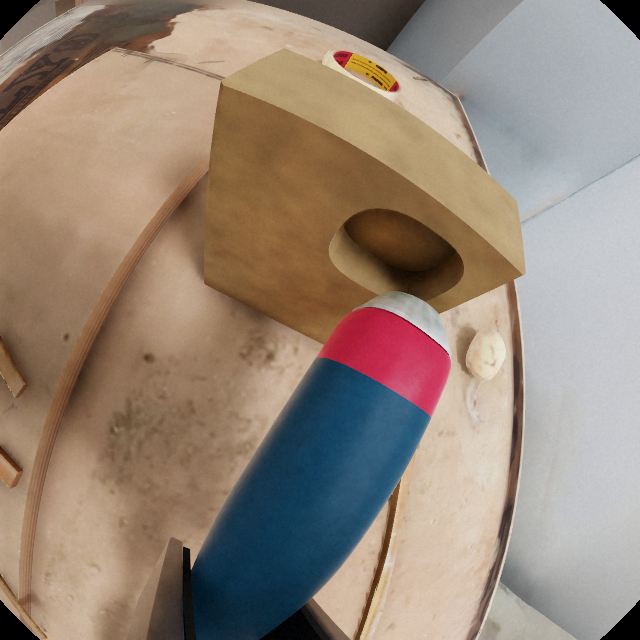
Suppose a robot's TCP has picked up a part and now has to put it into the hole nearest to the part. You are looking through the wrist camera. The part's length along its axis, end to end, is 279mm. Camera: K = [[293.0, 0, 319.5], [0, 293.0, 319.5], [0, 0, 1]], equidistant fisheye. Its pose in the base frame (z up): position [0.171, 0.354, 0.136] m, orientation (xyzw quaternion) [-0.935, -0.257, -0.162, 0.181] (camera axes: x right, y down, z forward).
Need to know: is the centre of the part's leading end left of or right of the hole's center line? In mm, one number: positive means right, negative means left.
8
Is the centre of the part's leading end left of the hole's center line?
no
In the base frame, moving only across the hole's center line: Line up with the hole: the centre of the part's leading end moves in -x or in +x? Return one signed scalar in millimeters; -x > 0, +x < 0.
11
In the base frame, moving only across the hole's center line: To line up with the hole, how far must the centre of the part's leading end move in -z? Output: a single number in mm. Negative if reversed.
-3
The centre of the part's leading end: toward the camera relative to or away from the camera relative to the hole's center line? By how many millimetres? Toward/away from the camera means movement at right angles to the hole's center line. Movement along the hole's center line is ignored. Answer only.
8 mm away
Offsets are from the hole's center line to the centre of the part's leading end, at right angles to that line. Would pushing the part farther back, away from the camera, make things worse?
Yes
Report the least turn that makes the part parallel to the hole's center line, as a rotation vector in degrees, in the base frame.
[-11, -1, 7]
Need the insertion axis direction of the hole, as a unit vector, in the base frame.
[-0.10, 1.00, 0.00]
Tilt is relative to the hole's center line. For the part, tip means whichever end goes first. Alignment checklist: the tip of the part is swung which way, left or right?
right
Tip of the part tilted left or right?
Right
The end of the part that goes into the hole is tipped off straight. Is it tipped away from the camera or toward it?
toward
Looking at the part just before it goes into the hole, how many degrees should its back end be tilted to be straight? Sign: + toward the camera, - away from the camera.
+6°
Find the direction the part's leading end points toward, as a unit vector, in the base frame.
[0.02, 0.98, 0.19]
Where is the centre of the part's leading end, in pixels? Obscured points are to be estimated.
(412, 308)
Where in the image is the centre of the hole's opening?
(393, 263)
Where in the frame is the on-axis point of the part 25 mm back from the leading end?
(370, 390)
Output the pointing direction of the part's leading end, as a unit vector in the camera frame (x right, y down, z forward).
[0.51, -0.83, 0.25]
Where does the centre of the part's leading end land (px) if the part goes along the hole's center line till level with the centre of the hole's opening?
(417, 288)
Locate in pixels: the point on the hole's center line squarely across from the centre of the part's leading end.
(387, 284)
